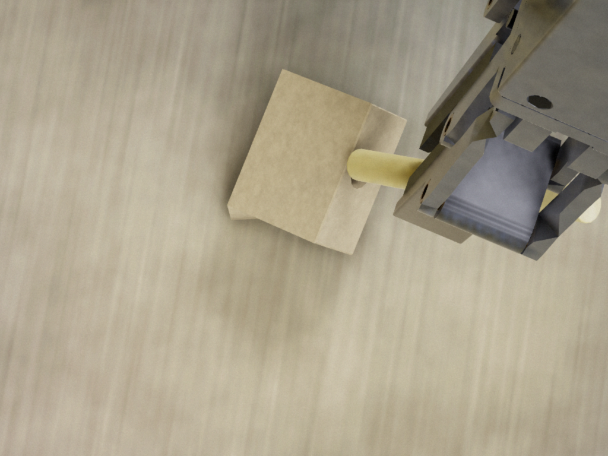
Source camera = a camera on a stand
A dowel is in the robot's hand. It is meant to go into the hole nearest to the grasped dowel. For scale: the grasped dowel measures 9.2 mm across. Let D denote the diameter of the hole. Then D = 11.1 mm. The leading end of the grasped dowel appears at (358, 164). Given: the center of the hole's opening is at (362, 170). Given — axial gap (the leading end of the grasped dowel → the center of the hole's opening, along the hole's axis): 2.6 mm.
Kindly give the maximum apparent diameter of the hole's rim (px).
38
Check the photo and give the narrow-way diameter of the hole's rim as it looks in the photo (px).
19
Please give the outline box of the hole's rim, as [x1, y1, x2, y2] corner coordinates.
[351, 152, 373, 188]
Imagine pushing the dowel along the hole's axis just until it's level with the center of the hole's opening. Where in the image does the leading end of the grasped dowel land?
(351, 161)
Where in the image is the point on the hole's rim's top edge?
(369, 153)
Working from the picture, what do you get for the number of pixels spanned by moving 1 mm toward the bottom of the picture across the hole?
3.4
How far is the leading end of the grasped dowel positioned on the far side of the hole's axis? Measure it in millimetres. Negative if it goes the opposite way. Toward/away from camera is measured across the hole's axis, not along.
-8.1
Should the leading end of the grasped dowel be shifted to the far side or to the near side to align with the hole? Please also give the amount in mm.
8.1 mm to the far side
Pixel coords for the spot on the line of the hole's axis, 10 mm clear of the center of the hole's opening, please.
(389, 181)
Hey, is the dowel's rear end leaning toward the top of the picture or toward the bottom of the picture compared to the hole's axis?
up
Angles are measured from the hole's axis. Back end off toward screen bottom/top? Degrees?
Toward screen top, 7.9°
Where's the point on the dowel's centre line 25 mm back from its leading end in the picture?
(414, 174)
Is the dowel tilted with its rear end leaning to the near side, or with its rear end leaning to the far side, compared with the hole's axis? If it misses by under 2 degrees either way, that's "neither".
near side
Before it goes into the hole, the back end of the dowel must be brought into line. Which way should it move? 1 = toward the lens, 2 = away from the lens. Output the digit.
2
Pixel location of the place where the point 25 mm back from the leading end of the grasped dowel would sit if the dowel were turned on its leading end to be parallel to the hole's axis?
(427, 192)
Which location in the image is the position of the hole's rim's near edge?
(353, 167)
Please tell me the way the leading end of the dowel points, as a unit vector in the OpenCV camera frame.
[-0.62, -0.14, 0.77]
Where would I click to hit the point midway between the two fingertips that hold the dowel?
(448, 174)
